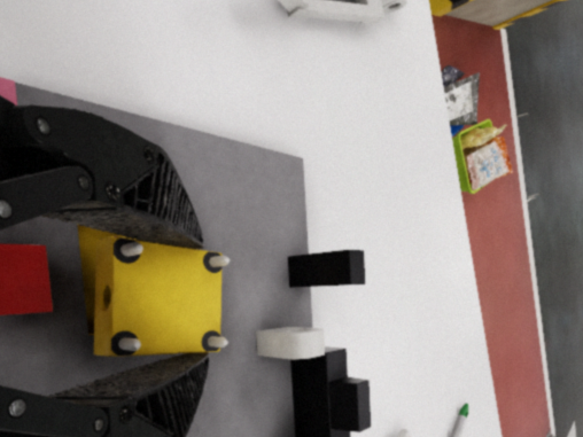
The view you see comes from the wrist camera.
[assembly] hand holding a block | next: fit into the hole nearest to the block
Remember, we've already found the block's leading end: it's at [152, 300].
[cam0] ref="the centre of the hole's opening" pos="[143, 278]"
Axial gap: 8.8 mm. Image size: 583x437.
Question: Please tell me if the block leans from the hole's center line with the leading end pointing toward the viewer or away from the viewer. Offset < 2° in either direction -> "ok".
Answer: ok
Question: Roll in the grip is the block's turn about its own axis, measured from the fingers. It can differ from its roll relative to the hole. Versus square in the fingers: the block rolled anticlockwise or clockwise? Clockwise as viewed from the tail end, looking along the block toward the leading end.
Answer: Clockwise
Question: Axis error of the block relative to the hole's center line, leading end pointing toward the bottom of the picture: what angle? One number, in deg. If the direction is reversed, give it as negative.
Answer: 1
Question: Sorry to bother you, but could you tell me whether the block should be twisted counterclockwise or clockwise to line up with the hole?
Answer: Counterclockwise
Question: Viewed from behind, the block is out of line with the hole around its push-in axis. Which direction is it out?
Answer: Clockwise
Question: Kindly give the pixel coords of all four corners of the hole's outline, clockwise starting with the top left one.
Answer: [76, 221], [189, 229], [197, 325], [88, 336]
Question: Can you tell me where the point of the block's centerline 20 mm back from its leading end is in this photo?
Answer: [173, 299]
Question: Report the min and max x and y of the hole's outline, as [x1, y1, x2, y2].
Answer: [76, 221, 197, 336]
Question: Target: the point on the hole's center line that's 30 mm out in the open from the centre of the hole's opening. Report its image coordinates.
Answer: [173, 275]
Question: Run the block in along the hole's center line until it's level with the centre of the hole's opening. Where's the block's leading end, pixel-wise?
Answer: [144, 300]
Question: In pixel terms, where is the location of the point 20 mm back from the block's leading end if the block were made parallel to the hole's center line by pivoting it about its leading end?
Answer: [173, 300]
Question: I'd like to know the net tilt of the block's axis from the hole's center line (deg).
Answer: 1°
